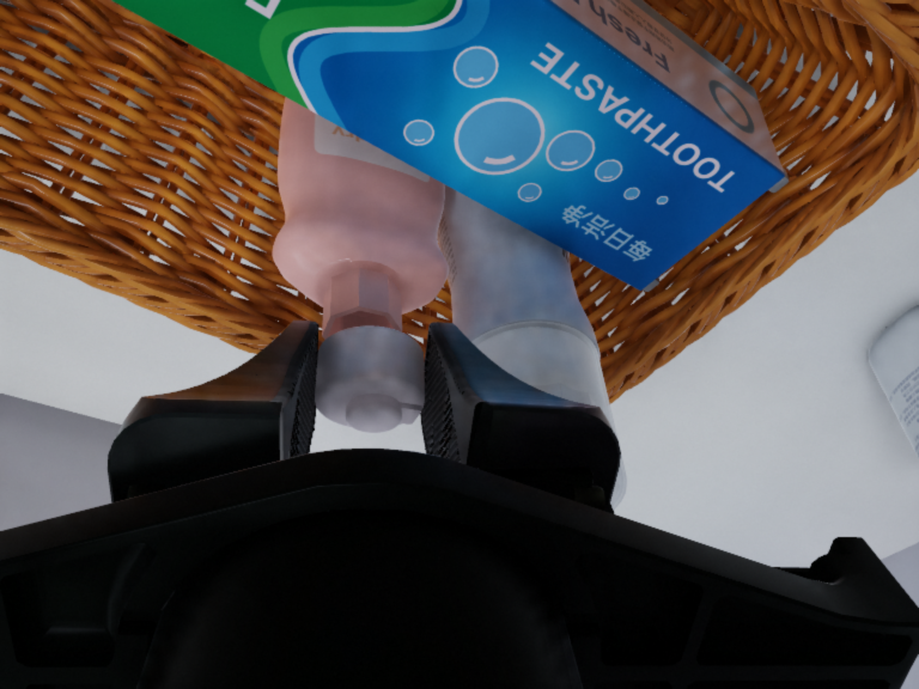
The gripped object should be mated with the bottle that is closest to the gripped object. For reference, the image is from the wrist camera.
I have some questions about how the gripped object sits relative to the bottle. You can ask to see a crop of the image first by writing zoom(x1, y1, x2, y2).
zoom(240, 240, 490, 490)
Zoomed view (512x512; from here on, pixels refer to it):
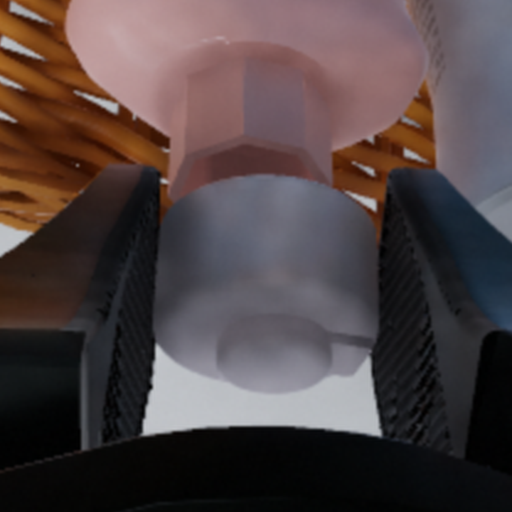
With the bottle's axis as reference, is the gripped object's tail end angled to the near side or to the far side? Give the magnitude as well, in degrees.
8° to the far side
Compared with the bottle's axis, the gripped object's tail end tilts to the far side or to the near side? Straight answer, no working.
far side
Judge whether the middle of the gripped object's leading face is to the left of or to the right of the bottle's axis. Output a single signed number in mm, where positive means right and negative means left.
2.2
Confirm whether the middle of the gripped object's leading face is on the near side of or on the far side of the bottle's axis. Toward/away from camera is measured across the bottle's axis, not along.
near side
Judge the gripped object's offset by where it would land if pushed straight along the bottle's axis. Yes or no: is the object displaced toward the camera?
Yes
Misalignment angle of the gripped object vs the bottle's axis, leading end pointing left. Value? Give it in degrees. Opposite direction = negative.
-1
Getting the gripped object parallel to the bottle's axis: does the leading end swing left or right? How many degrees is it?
1° left
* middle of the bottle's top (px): (249, 190)
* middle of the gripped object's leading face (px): (268, 230)
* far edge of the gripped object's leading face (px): (268, 284)
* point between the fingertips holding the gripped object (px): (269, 251)
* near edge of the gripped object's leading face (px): (268, 169)
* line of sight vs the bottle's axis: 48°
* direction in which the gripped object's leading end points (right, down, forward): [-0.04, -0.84, 0.54]
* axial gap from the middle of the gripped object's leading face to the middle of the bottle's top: 10.1 mm
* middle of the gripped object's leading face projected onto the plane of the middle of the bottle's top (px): (268, 167)
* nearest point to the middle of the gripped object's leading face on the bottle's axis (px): (249, 253)
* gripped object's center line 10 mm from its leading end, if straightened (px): (269, 297)
